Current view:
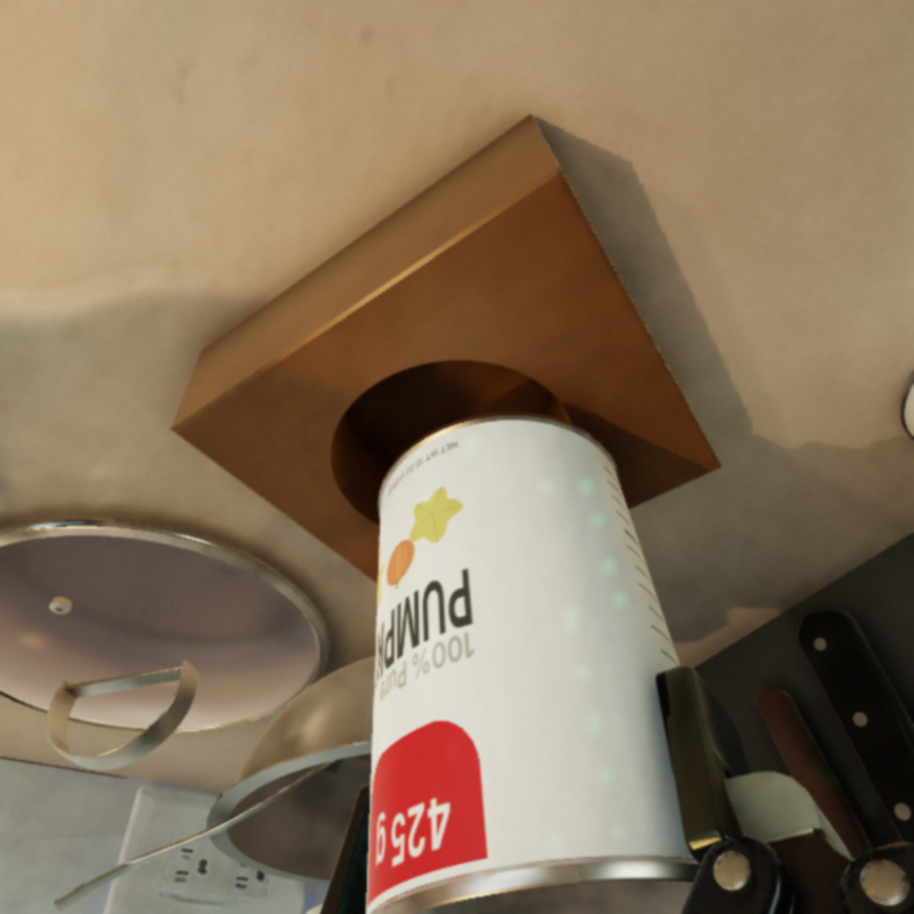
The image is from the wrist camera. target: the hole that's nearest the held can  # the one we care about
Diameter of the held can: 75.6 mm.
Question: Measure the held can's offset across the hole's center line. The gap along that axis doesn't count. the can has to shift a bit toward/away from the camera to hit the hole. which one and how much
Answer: toward, 11 mm
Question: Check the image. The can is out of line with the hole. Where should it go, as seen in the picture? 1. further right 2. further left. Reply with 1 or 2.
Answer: 2
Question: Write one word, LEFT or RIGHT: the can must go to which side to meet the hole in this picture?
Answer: LEFT
